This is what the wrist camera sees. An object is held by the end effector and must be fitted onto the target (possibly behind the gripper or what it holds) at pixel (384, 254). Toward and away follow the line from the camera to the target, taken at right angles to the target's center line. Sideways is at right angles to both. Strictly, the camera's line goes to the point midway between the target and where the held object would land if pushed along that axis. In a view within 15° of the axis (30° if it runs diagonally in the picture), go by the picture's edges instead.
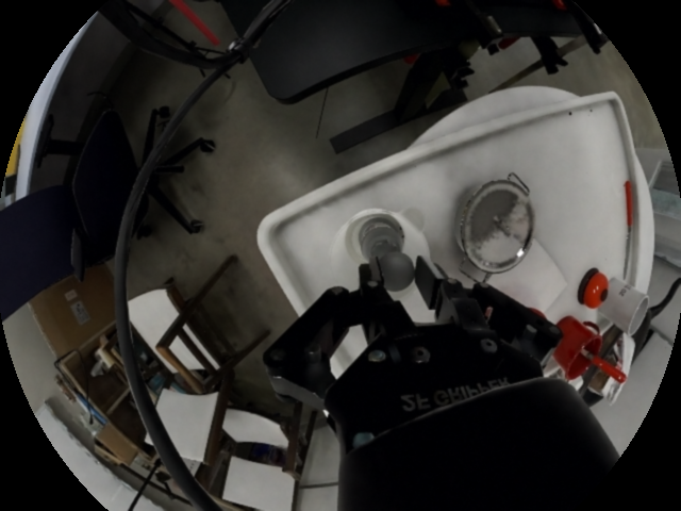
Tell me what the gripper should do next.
Swing the object's back end 6.6° to the near side, pivoting on its leading end. Shift the object 3.3 mm left and 6.0 mm to the near side. Then guide it straight on.
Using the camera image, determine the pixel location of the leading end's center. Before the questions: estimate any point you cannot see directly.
(394,270)
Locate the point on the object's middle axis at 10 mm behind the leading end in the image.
(397,276)
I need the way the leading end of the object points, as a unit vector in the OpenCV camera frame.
[0.02, -0.39, 0.92]
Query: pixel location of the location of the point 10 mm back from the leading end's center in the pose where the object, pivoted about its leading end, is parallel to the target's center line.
(396,275)
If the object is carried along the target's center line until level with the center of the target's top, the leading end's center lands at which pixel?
(390,259)
